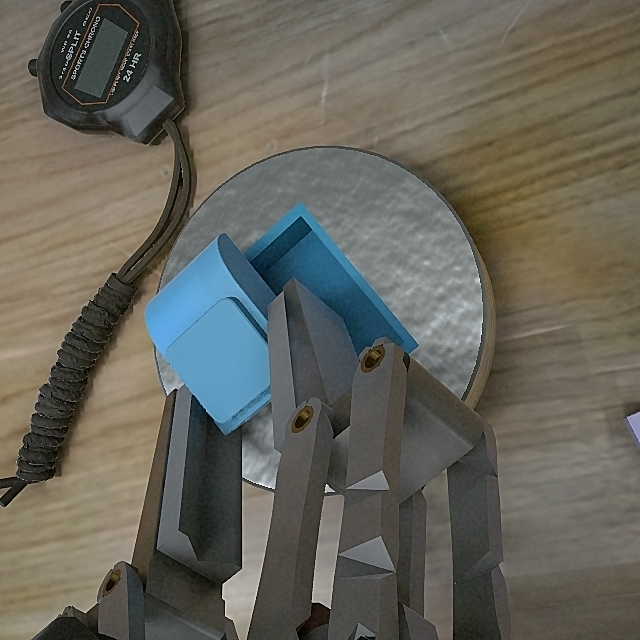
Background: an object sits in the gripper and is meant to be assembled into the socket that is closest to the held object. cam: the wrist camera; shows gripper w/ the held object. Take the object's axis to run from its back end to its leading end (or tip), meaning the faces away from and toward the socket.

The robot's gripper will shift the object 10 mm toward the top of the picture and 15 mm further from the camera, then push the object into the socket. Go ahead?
No. That move goes the wrong way. Swing the object's back end 14 degrees toward the top of the picture and 8 degrees further from the camera, pivoting on its leading end. Twist it 2 degrees anticlockwise, as seen from its back end. Shift the object 10 mm toward the top of the picture and 15 mm nearer to the camera. Then push it straight in.
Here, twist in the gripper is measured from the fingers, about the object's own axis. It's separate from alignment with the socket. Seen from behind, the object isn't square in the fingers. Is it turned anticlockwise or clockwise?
clockwise
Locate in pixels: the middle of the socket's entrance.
(306, 315)
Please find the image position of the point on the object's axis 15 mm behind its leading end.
(217, 334)
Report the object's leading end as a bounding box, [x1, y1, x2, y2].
[155, 232, 325, 418]
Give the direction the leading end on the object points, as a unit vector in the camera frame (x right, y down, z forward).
[0.28, -0.13, 0.95]
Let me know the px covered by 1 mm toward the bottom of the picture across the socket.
3.2
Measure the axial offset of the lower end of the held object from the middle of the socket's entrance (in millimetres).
13
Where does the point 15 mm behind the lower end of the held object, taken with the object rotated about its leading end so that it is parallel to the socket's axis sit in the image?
(215, 320)
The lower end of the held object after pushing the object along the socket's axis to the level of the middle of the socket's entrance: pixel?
(255, 331)
